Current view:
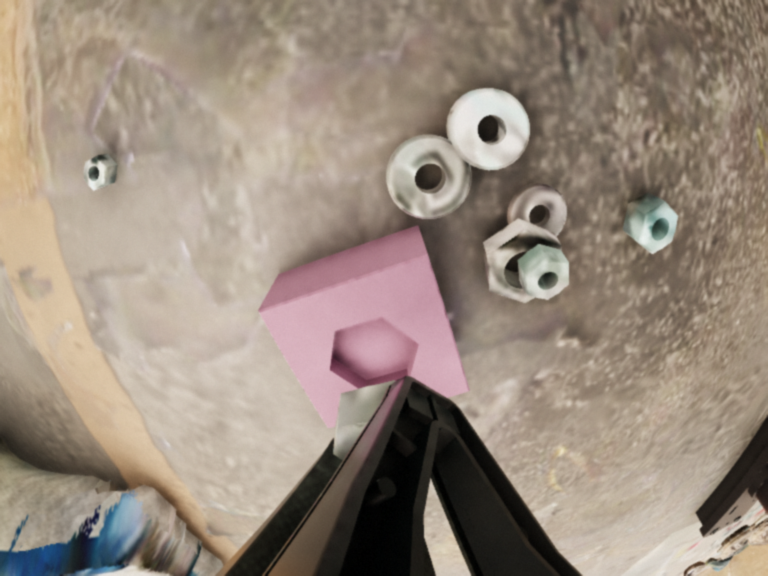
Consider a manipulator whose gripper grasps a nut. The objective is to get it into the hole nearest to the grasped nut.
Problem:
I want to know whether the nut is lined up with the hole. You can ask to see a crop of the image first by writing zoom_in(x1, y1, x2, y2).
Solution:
zoom_in(280, 210, 530, 460)
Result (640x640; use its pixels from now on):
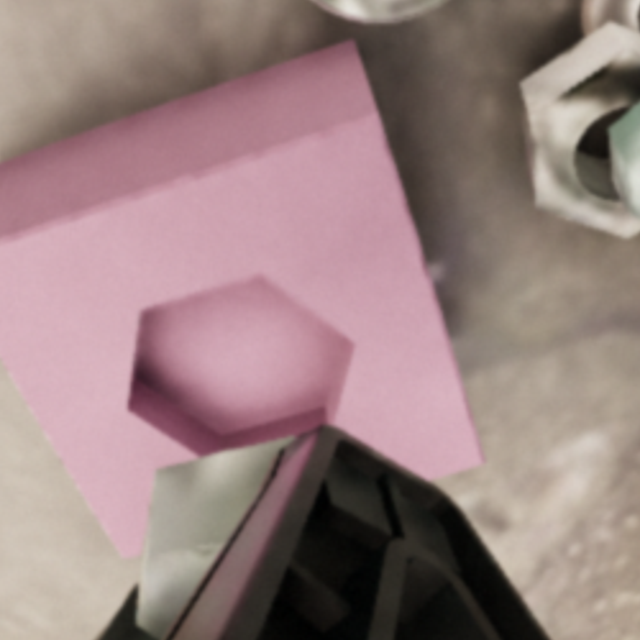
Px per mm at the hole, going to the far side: 7.8
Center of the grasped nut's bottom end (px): (264, 518)
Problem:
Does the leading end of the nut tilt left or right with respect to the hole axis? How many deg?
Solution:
0°
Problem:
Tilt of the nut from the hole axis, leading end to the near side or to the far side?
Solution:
Near side
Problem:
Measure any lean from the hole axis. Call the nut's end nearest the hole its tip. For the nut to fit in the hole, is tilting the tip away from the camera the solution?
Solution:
Yes
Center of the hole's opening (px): (238, 378)
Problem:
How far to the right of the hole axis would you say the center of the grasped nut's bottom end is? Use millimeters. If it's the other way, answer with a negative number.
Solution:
+2.4
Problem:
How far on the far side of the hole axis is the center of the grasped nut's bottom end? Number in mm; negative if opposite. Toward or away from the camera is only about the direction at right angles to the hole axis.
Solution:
-3.1
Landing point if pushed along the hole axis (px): (262, 354)
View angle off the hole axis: 36°
